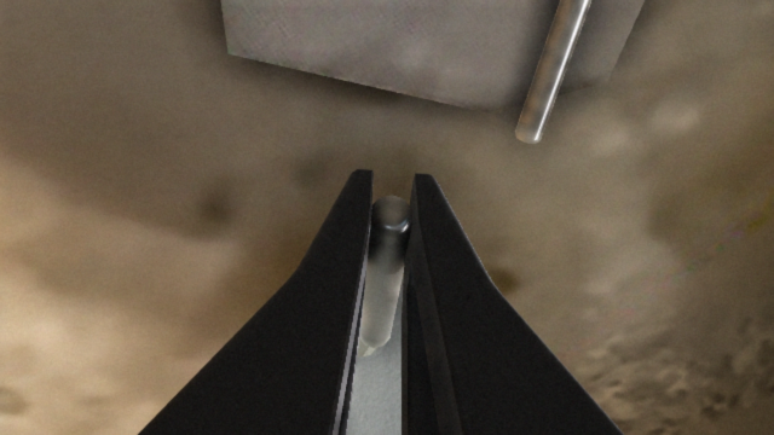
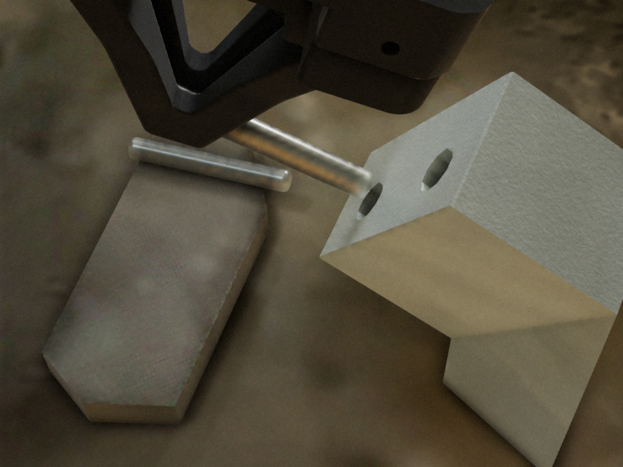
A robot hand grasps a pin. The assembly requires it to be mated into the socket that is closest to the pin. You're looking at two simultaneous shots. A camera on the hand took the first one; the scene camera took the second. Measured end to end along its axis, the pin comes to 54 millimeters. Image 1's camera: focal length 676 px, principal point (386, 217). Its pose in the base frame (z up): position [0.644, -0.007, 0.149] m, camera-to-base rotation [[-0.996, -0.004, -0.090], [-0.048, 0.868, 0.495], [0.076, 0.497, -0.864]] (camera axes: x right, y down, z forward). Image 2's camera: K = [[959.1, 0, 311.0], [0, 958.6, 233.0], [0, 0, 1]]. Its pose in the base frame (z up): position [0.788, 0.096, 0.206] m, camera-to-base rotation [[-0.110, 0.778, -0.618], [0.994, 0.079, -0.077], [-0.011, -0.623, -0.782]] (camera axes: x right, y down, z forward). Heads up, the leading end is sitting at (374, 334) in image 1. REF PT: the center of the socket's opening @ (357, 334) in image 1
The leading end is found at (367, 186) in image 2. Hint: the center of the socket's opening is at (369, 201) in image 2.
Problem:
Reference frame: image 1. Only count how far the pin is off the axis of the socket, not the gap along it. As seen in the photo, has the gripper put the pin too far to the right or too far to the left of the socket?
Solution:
It has put it too far to the right.
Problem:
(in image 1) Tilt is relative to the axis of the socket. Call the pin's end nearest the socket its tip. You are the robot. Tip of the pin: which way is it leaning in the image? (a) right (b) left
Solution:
a
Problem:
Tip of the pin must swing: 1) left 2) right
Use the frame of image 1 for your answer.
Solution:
1
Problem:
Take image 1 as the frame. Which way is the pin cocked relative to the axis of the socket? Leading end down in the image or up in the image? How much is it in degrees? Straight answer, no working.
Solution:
Down, 1.2°
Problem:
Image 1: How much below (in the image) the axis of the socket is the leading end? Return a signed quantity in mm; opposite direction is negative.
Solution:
+0.4
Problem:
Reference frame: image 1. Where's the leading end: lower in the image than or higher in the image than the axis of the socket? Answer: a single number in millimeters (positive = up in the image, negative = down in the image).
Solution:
-0.4
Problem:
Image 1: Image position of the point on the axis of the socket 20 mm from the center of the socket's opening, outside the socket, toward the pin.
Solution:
(377, 301)
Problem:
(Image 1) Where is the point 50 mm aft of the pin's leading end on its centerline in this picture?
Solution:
(390, 223)
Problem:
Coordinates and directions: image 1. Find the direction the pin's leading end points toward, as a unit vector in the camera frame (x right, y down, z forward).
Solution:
[-0.07, 0.50, 0.86]
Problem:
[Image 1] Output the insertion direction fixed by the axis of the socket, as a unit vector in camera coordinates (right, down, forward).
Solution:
[-0.23, 0.47, 0.85]
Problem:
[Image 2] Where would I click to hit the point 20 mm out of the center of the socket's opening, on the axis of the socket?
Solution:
(301, 157)
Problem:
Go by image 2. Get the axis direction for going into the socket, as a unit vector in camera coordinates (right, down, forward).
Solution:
[0.83, 0.51, 0.24]
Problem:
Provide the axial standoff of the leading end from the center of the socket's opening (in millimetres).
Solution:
1.9 mm
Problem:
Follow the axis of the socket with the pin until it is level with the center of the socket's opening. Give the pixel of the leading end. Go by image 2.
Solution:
(373, 190)
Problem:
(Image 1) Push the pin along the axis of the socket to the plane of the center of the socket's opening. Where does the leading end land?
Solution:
(372, 337)
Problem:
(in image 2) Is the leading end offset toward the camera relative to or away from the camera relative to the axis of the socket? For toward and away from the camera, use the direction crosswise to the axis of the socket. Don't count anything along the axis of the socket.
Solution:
Away
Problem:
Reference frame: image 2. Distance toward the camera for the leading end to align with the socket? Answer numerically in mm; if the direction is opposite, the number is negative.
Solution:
+2.1
